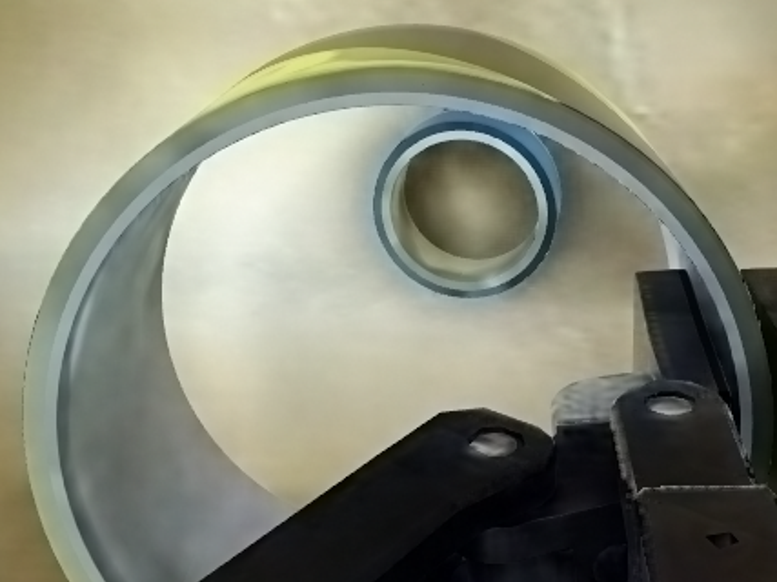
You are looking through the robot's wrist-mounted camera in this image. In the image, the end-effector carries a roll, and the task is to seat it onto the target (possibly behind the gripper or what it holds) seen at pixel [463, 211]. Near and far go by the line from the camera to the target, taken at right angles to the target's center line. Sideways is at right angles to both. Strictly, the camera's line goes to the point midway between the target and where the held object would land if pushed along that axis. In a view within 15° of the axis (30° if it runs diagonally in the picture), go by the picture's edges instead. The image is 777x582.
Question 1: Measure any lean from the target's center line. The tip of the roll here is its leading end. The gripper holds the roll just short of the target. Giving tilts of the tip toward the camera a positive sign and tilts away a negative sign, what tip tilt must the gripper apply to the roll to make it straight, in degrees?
+8°

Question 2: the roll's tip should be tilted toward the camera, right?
yes

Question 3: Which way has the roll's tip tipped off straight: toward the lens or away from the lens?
Away from the lens, by 8°.

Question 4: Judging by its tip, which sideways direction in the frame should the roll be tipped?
Right

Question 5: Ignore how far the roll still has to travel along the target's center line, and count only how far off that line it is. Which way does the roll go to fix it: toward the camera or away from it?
Toward the camera, 2 mm.

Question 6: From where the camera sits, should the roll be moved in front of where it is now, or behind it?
in front

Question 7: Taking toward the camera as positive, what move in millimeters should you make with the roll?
2 mm
